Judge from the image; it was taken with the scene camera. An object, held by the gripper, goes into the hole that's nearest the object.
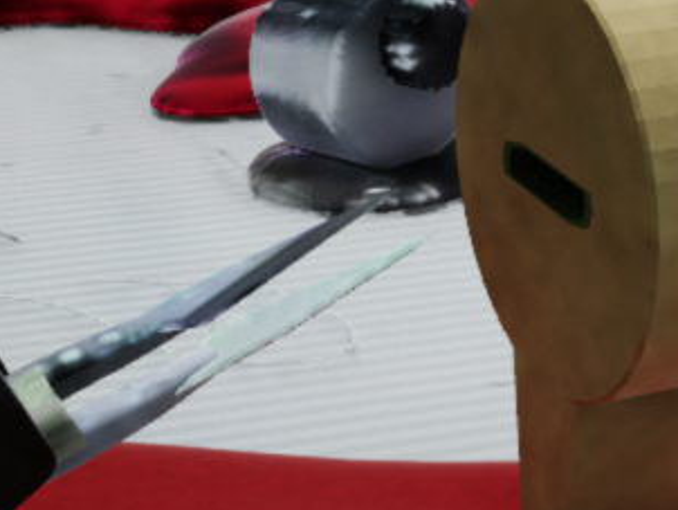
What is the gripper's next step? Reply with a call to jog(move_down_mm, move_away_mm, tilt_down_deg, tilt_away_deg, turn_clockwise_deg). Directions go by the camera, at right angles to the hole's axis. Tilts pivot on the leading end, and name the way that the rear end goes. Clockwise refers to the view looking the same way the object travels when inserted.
jog(-0.6, 7.3, -20, -10, 0)
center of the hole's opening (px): [545, 182]
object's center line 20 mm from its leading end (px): [275, 289]
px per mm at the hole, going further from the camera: 3.3
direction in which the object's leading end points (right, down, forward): [0.84, -0.49, 0.23]
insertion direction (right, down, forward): [0.89, -0.16, 0.42]
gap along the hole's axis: 19.8 mm
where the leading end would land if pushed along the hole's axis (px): [571, 184]
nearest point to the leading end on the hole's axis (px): [399, 205]
